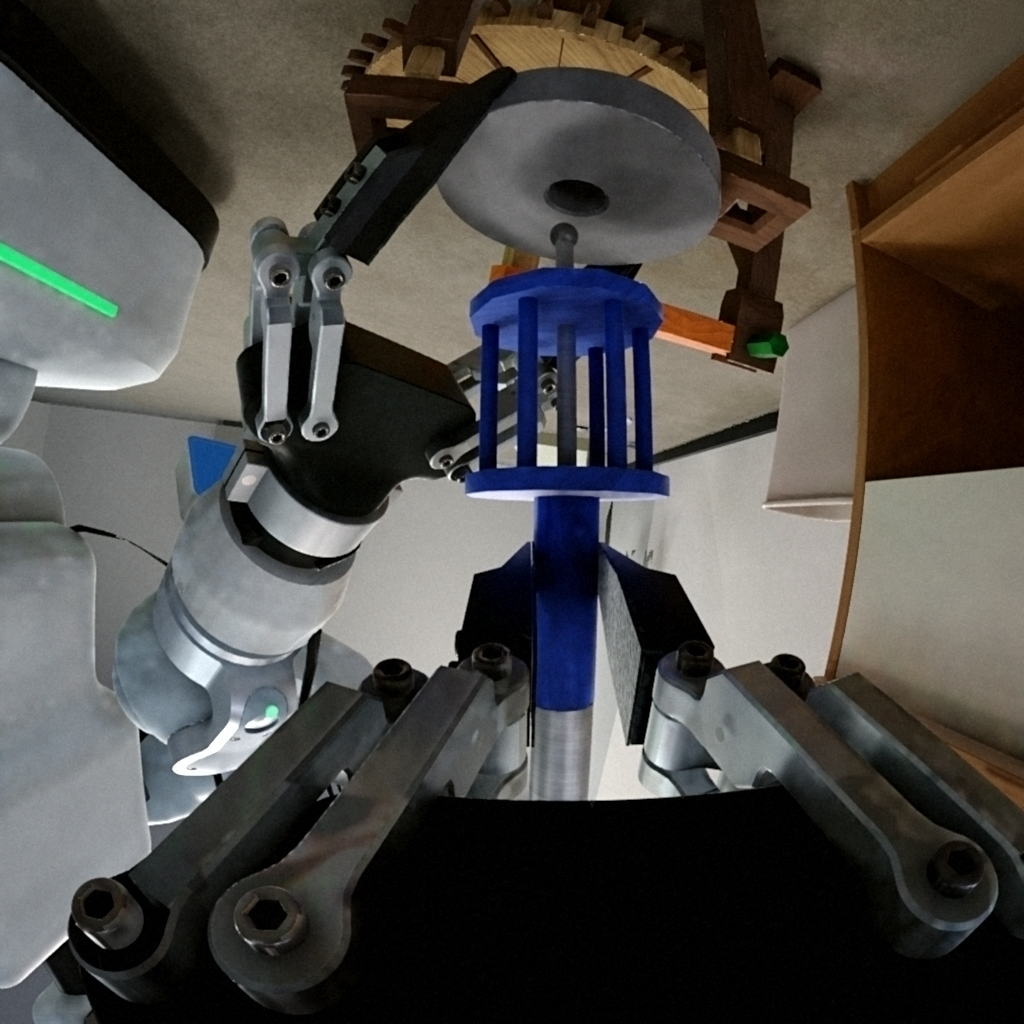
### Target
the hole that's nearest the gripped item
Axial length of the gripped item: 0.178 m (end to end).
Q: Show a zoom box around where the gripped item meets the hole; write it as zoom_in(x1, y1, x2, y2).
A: zoom_in(460, 140, 650, 330)
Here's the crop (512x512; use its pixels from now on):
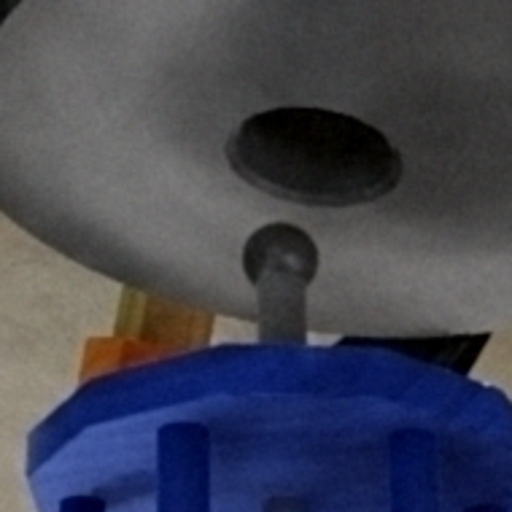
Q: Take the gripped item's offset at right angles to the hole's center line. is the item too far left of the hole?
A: yes
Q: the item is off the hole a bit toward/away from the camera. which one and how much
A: away, 2.3 mm
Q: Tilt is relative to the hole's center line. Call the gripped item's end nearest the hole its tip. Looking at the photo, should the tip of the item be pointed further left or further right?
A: It should be pointed further right.
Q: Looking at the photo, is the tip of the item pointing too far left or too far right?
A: It's pointing too far left.
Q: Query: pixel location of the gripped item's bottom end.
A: (279, 227)
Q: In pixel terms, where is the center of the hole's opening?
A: (313, 159)
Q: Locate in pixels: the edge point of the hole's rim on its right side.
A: (396, 173)
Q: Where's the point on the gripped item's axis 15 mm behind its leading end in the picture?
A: (282, 350)
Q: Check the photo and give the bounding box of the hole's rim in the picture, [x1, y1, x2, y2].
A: [230, 110, 397, 203]
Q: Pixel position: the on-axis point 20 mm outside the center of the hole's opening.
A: (290, 316)
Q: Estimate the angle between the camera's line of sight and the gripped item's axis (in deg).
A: 57
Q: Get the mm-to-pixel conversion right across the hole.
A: 9.7
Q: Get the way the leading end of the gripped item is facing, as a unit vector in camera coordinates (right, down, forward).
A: [0.01, -1.00, 0.02]
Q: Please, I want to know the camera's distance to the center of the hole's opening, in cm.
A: 15.6 cm
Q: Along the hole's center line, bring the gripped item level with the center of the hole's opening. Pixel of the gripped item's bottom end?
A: (288, 167)
